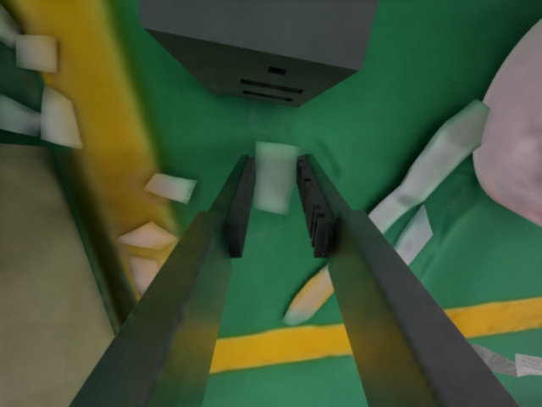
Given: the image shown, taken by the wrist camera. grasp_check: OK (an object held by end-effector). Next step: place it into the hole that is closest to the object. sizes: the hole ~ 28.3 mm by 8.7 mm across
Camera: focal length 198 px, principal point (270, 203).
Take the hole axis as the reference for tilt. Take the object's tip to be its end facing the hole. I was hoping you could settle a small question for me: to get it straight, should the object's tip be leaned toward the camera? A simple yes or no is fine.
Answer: Yes

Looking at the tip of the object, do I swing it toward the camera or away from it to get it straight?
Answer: Toward

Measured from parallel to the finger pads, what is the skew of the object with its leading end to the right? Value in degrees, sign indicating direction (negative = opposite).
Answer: 9

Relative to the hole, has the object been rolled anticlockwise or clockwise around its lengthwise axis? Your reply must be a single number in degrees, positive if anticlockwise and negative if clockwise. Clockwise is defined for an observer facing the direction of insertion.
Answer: 11

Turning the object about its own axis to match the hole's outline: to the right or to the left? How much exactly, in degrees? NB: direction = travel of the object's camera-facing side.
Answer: 11 deg right

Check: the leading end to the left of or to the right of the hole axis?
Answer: right

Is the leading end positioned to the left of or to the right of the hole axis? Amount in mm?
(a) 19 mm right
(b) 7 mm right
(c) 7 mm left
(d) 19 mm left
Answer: b

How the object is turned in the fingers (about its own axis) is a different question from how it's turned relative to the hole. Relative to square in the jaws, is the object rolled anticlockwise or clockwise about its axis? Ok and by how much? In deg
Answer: 5 deg anticlockwise
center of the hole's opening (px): (271, 86)
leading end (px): (279, 143)
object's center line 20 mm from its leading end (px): (273, 184)
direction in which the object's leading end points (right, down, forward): [0.14, -0.96, -0.25]
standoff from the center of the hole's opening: 23 mm
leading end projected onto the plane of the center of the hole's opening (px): (287, 89)
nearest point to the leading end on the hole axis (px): (264, 141)
